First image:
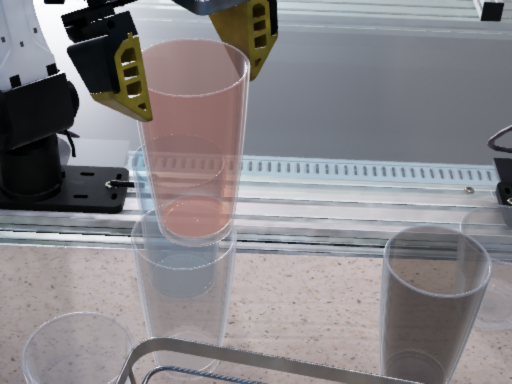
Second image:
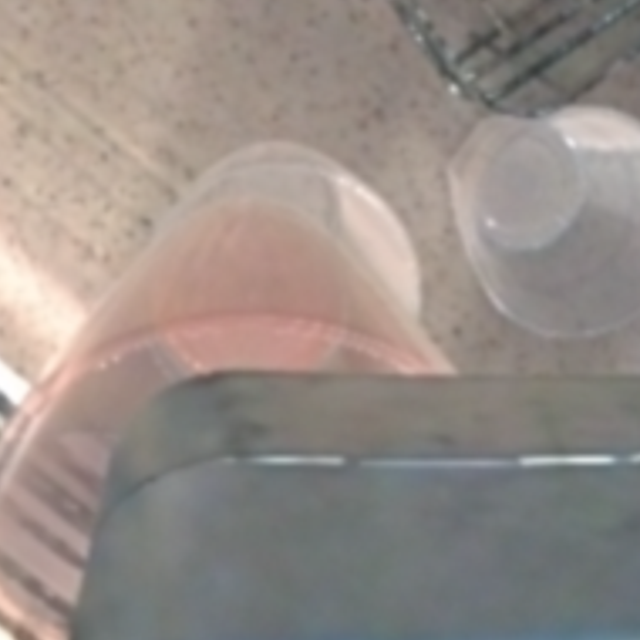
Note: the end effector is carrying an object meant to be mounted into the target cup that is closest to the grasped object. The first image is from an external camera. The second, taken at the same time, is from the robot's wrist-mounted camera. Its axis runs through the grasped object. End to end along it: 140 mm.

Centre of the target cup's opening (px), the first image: (184, 234)
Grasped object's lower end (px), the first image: (196, 223)
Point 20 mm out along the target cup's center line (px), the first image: (183, 214)
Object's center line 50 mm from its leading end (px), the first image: (194, 171)
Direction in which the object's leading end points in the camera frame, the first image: [-0.01, 0.80, 0.60]
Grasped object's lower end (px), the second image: (248, 297)
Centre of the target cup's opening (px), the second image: (280, 300)
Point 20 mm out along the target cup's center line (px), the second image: (281, 321)
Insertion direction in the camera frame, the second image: [0.01, -0.16, 0.99]
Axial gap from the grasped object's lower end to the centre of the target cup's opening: 8.6 mm
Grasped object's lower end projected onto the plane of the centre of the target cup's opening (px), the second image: (248, 288)
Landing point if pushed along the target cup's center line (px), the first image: (196, 231)

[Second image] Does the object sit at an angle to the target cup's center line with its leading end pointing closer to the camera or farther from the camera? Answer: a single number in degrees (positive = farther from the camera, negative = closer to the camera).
-1

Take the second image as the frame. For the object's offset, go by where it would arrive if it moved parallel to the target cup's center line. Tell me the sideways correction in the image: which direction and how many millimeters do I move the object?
Right, 9.1 mm

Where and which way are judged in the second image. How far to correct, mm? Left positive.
-9.1 mm

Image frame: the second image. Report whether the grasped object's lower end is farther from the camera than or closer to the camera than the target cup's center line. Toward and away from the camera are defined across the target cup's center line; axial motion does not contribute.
Closer

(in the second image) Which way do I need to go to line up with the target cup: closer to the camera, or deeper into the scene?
Deeper into the scene.

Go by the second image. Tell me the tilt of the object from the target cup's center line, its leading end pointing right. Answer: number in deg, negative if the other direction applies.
-1

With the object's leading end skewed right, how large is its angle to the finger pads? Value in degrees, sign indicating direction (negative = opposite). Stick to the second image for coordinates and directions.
1

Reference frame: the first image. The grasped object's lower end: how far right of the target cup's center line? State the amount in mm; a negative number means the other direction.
9.5
